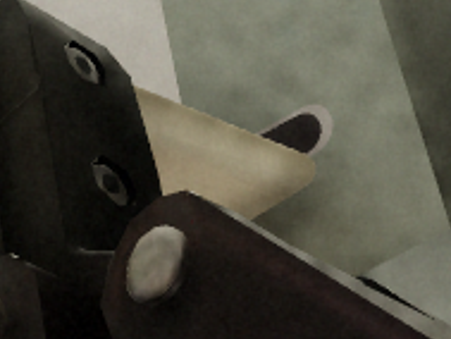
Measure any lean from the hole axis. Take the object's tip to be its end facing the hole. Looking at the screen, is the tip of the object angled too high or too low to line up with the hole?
Too high
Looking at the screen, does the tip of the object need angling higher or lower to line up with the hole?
Lower
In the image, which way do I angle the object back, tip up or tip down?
Tip down
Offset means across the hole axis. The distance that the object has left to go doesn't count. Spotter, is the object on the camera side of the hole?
Yes
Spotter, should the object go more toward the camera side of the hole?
No
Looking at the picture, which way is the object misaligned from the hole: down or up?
Down
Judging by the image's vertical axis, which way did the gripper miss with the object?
Down
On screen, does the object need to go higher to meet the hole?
Yes
